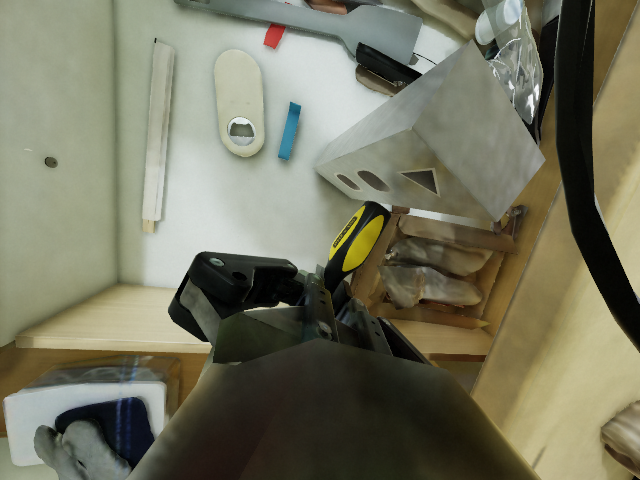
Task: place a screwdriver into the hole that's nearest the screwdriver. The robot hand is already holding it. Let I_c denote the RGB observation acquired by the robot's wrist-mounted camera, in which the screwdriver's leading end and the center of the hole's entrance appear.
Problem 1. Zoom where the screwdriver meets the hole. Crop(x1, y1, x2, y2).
crop(290, 120, 460, 290)
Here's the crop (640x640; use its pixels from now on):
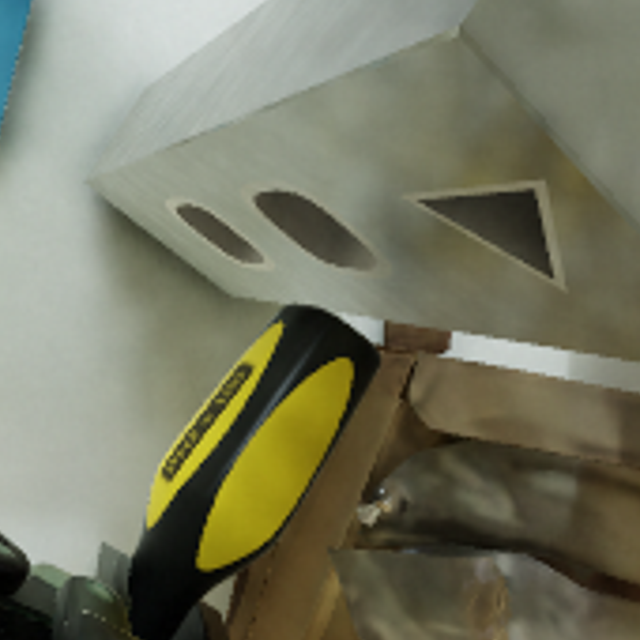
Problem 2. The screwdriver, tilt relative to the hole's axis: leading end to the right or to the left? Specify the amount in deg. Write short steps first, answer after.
Leading end at [339, 323]
50 mm back along its center line: [206, 517]
If it were straight, that would be at [204, 515]
The difference has a component of 2.6 px to the right
At about 4.63 px/mm, that's 2.6 / 4.63 = 0.6 mm
Its tail end leans asin(0.6 / 50) = 1° that way, so its leading end points to the left
Final answer: Left, 1°
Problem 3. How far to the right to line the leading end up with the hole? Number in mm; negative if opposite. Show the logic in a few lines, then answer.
Leading end at [339, 323], hole at [313, 231]
Gap along the axis ≈ 12.4 mm
Pushed straight in, it lands at [373, 273]
Its miss has a component of 73.6 px to the right
Scale that way ≈ 4.8 px/mm
Offset = 73.6 / 4.8 = 15.3 mm
Final answer: -15.3
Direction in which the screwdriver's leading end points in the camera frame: [0.55, -0.83, -0.10]
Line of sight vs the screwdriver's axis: 78°
